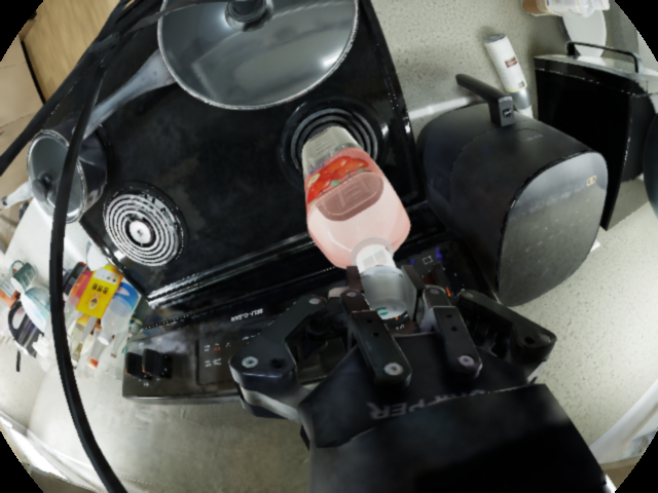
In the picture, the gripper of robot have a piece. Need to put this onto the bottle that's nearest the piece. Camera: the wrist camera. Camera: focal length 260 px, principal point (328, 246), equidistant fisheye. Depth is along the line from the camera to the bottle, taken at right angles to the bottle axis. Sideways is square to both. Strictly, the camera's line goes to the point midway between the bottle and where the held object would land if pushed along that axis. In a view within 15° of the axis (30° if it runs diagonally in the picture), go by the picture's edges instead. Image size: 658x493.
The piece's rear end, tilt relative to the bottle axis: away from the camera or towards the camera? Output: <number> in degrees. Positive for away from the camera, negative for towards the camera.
11
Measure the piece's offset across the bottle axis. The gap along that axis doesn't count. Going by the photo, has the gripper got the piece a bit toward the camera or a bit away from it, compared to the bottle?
A bit toward the camera, 6 mm.
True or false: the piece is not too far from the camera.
True
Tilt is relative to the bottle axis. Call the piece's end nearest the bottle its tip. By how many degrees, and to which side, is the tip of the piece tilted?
10° to the right
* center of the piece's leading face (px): (380, 278)
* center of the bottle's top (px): (379, 277)
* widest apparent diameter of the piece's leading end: 48 px
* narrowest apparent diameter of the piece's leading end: 24 px
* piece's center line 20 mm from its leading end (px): (383, 306)
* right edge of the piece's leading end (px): (403, 273)
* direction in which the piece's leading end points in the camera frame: [0.00, -0.78, 0.62]
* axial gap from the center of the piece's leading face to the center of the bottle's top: 6 mm
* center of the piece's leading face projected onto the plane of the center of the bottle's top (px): (377, 271)
